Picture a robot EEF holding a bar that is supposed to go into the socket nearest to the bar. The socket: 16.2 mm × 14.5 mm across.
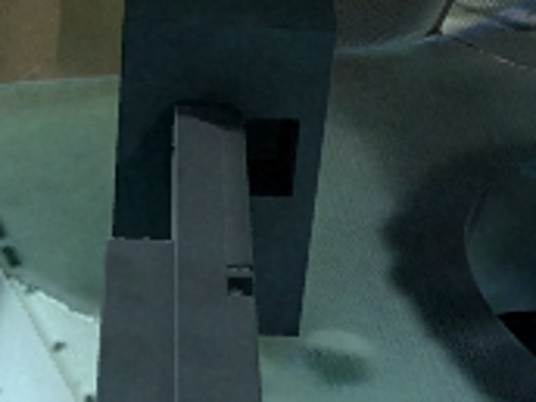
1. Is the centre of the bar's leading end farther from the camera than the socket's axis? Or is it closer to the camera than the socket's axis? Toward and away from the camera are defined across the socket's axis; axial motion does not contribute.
Closer
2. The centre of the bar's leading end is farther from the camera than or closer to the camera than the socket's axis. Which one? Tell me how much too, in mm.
7 mm closer
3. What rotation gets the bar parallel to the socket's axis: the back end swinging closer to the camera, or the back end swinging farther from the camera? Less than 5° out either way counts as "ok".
ok
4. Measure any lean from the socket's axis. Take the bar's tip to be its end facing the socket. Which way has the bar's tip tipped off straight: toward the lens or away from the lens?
Away from the lens, by 3°.
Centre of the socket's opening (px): (254, 157)
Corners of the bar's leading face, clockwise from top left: (175, 104), (243, 107), (238, 174), (171, 172)
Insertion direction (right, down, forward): [-0.02, -0.56, 0.83]
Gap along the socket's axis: 5 mm
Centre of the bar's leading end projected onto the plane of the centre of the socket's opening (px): (206, 125)
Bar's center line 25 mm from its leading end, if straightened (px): (209, 224)
